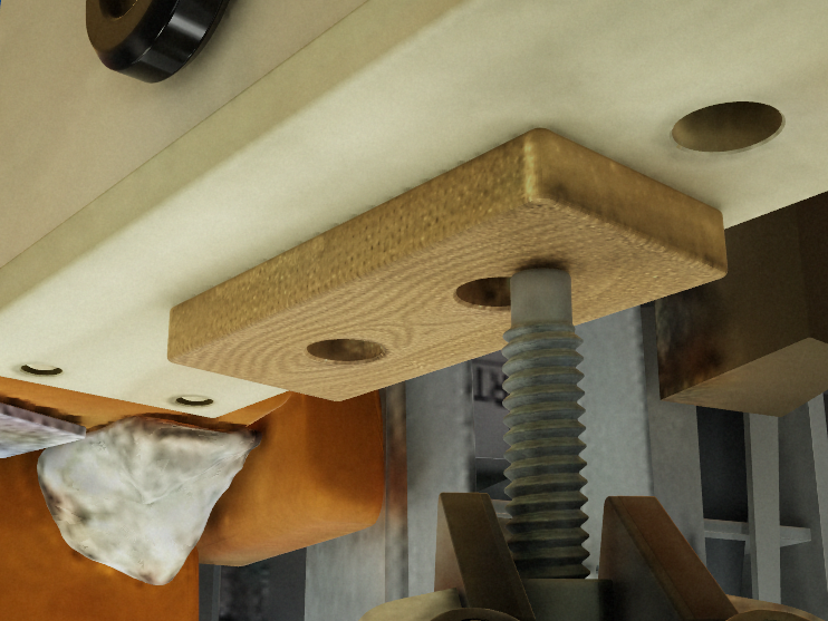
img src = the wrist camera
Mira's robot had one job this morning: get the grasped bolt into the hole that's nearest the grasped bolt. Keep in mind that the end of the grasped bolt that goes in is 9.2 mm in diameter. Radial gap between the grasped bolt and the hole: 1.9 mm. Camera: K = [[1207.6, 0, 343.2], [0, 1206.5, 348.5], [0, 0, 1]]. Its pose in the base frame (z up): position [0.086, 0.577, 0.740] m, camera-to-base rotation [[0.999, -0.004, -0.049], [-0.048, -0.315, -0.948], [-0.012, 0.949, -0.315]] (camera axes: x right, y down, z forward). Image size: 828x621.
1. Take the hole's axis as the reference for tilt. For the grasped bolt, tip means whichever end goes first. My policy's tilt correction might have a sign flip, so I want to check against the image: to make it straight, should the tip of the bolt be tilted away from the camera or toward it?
The tip should be tilted away from the camera.
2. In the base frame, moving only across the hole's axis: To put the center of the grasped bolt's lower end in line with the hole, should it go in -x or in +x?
-x
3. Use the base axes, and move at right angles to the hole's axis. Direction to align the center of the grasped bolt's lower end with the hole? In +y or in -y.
-y
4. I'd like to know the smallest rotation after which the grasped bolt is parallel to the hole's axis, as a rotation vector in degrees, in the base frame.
[-7, 0, 0]
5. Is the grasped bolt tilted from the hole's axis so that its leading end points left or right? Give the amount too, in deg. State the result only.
0.8° right
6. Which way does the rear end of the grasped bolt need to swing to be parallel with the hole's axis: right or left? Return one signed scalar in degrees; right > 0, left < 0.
0.8
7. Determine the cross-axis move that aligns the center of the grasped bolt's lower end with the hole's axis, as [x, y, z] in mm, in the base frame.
[-4.9, -9.6, 0.0]
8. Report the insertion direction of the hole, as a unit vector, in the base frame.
[0.00, 0.00, -1.00]
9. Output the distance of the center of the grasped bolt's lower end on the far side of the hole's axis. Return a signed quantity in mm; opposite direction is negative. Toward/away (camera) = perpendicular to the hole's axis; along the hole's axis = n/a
-9.1
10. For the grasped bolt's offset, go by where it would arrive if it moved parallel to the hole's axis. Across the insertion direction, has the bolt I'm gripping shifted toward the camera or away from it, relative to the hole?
It has shifted toward the camera.
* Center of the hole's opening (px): (500, 294)
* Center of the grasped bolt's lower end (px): (540, 274)
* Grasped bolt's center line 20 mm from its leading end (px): (543, 415)
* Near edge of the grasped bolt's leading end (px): (540, 266)
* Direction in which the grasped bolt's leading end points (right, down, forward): [0.01, -0.98, 0.19]
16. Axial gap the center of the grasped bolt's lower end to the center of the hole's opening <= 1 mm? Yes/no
Yes
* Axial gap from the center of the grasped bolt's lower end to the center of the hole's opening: 0.7 mm
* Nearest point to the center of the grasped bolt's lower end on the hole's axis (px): (500, 298)
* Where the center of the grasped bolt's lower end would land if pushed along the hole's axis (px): (540, 269)
